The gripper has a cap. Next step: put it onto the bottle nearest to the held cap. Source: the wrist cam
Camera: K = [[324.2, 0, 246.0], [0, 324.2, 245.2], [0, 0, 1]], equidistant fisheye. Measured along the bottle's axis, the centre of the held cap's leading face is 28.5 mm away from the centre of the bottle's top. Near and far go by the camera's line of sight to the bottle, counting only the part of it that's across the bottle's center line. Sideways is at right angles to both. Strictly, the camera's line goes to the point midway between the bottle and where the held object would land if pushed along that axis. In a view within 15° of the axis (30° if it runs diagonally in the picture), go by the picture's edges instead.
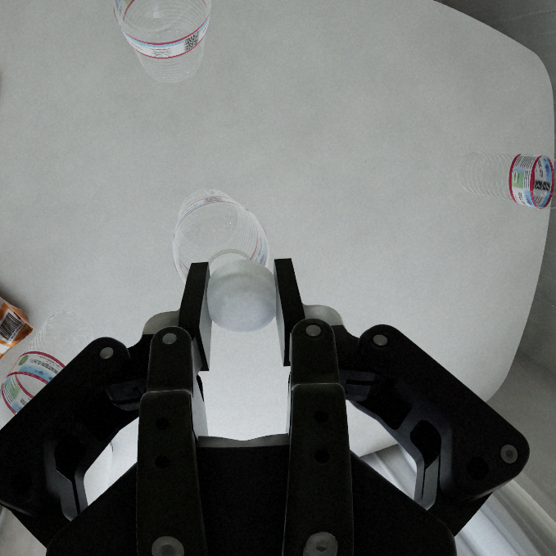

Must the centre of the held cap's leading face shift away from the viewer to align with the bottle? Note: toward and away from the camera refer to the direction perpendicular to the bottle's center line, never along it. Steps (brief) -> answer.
Leading end at [242, 290], bottle at [233, 282]
Gap along the axis ≈ 28.5 mm
Pushed straight on, it lands at [231, 267]
Its miss has a component of 13.5 px toward the viewer
Scale that way ≈ 1.9 px/mm
Offset = 13.5 / 1.9 = 7.1 mm
Answer: yes
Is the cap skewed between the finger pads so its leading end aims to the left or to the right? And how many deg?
1° right
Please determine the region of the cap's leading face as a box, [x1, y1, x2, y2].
[207, 258, 277, 320]
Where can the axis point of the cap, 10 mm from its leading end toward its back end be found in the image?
[242, 303]
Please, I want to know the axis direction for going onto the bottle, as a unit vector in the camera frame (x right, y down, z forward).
[-0.19, -0.26, 0.95]
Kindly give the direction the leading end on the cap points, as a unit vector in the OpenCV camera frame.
[-0.01, -0.36, 0.93]
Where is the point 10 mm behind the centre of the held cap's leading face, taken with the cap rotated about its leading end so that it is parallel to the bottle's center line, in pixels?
[247, 301]
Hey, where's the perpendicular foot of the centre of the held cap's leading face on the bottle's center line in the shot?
[243, 307]
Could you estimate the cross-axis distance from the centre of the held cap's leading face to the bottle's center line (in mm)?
7.4
